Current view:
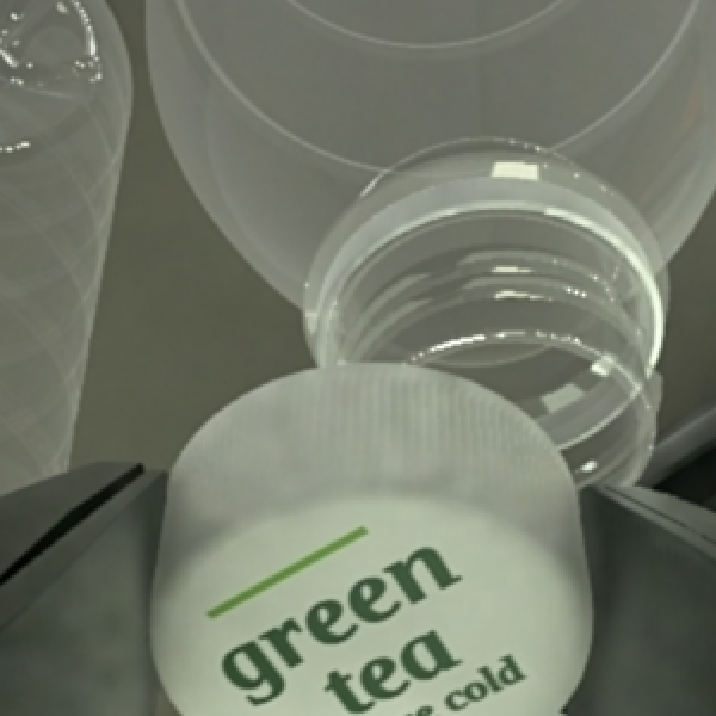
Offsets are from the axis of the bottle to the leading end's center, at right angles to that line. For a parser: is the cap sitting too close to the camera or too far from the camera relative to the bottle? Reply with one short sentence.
It is too close to the camera.
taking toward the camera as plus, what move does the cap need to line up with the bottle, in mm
-3 mm
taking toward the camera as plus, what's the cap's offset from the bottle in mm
+3 mm
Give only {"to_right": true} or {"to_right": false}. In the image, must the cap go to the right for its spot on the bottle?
{"to_right": true}
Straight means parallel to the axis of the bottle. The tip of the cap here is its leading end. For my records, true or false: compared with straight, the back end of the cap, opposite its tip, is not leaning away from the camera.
True
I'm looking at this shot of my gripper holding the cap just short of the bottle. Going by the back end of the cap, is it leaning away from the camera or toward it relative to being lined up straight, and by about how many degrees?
Toward the camera, 7°
